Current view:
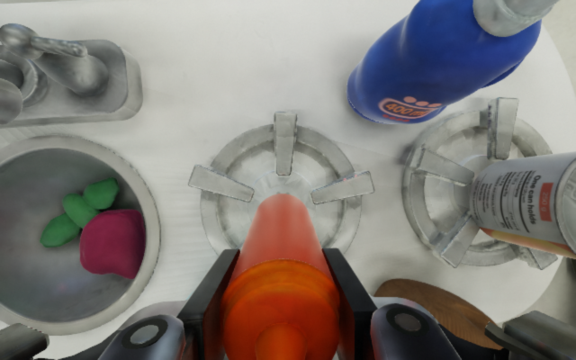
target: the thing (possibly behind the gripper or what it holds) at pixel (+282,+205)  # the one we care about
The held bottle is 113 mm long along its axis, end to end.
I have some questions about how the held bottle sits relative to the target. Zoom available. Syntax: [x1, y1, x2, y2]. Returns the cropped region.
[190, 140, 410, 360]
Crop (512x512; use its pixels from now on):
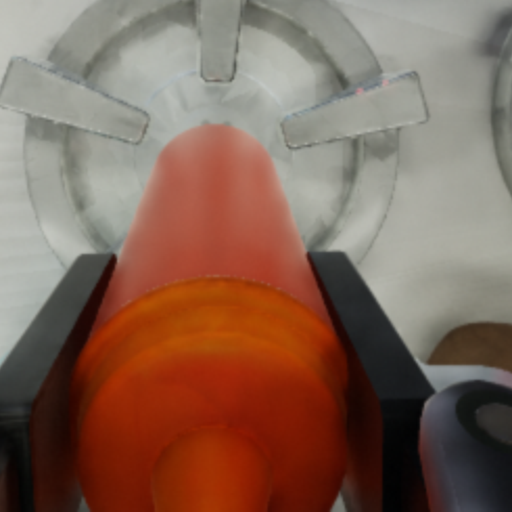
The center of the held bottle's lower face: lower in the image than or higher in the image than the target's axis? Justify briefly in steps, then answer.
Leading end at (214, 185), target at (213, 151)
Gap along the axis ≈ 31.4 mm
Pushed straight on, it lands at (213, 166)
Its miss has a component of 14.8 px toward the bottom of the picture
Scale that way ≈ 2.92 px/mm
Offset = 14.8 / 2.92 = 5.1 mm
Answer: Lower
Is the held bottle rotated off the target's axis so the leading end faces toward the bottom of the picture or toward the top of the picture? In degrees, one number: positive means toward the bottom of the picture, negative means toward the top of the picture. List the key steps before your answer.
Leading end at (214, 185)
50 mm back along its center line: (213, 270)
If it were straight, that would be at (216, 240)
The difference has a component of 30.0 px toward the bottom of the picture
At about 5.39 px/mm, that's 30.0 / 5.39 = 5.6 mm
Its rear end leans asin(5.6 / 50) = 6° that way, so its leading end points toward the top of the picture
Answer: -6
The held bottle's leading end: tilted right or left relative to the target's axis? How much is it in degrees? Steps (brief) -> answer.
Leading end at (214, 185)
50 mm back along its center line: (213, 270)
If it were straight, that would be at (216, 240)
The difference has a component of 3.5 px left
At about 5.41 px/mm, that's 3.5 / 5.41 = 0.6 mm
Its rear end leans asin(0.6 / 50) = 1° that way, so its leading end points right
Answer: 1° right
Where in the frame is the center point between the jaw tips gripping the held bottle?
(213, 312)
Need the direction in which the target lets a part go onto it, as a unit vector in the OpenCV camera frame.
[-0.04, -0.02, 1.00]
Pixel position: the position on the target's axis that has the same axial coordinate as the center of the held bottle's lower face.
(214, 167)
